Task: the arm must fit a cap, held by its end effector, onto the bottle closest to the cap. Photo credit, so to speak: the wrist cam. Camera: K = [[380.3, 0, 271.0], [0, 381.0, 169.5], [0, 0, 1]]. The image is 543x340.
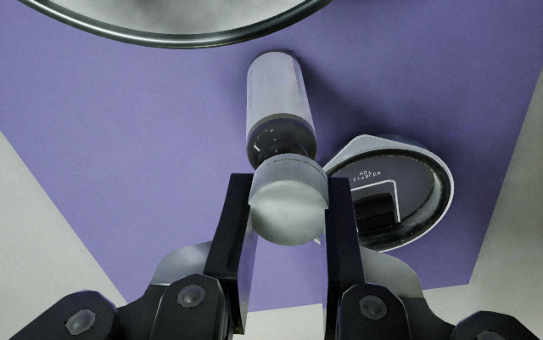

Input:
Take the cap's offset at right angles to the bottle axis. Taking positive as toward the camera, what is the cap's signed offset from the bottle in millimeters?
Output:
+4.3 mm
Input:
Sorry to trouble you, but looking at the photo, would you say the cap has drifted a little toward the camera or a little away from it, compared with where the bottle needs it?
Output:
toward
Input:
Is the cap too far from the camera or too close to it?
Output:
Too close to the camera, by 4.3 mm.
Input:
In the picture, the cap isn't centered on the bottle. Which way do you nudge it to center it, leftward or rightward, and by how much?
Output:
Leftward, 1.2 mm
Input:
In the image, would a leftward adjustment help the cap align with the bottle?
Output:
Yes
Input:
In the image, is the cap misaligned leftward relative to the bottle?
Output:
No
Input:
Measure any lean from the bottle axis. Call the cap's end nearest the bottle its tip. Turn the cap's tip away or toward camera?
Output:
toward
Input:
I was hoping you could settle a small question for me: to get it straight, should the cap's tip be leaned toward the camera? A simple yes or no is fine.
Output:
Yes
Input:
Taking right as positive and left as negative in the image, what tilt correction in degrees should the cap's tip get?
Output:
-6°
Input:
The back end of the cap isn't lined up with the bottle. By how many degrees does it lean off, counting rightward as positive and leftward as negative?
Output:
-6°
